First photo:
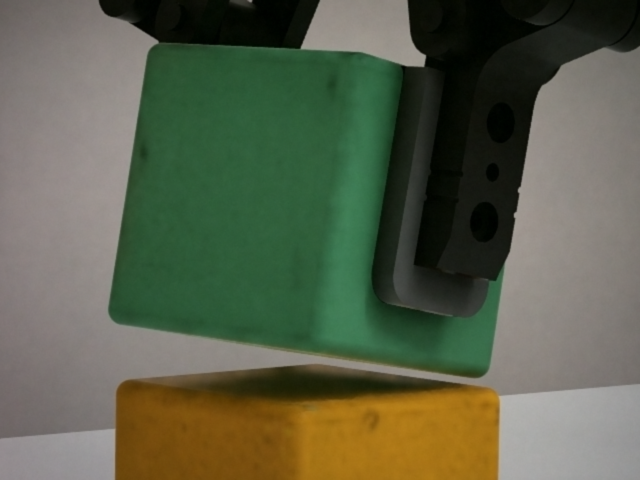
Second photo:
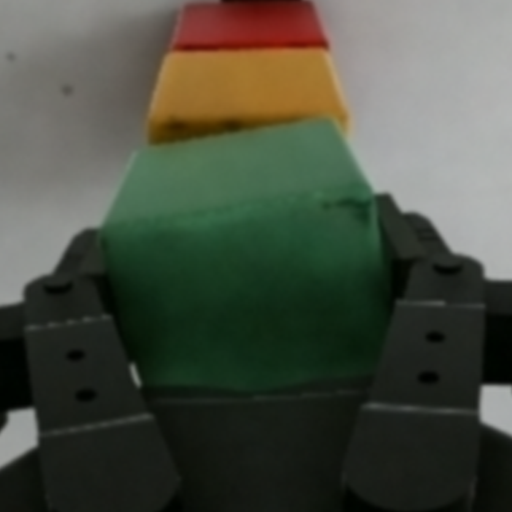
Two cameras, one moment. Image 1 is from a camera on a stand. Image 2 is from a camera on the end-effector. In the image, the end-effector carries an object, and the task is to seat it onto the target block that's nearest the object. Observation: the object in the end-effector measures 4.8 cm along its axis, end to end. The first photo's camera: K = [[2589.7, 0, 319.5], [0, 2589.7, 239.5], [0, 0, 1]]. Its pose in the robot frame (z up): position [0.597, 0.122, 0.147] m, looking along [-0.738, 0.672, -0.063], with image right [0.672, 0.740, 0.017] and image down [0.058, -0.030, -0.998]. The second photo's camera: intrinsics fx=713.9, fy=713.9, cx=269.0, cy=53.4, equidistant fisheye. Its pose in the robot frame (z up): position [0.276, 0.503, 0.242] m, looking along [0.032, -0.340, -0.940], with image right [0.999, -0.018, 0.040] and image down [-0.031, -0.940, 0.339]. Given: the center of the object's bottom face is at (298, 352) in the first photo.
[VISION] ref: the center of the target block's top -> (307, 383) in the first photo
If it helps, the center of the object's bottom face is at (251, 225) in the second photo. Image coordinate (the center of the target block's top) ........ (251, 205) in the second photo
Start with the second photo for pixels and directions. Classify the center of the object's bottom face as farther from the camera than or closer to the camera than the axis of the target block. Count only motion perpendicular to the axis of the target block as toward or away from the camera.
farther
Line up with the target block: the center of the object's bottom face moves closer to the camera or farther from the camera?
closer
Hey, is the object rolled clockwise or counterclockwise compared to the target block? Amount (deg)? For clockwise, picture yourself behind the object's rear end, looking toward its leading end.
8° counterclockwise
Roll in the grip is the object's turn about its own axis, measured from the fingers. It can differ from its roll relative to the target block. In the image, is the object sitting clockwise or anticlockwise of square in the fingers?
anticlockwise
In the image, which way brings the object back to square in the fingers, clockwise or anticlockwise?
clockwise
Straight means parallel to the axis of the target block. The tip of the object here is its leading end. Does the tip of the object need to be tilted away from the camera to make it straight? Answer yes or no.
no
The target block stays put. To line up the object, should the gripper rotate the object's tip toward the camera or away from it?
Rotate the tip 10° toward the camera.
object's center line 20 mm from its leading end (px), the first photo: (315, 234)
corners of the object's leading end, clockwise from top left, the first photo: (101, 322), (317, 353), (492, 381), (281, 350)
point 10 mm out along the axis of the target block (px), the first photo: (308, 323)
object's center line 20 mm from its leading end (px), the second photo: (253, 262)
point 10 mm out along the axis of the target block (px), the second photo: (251, 228)
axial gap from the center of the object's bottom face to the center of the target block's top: 5.4 mm
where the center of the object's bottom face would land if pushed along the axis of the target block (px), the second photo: (251, 213)
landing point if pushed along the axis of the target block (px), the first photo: (297, 383)
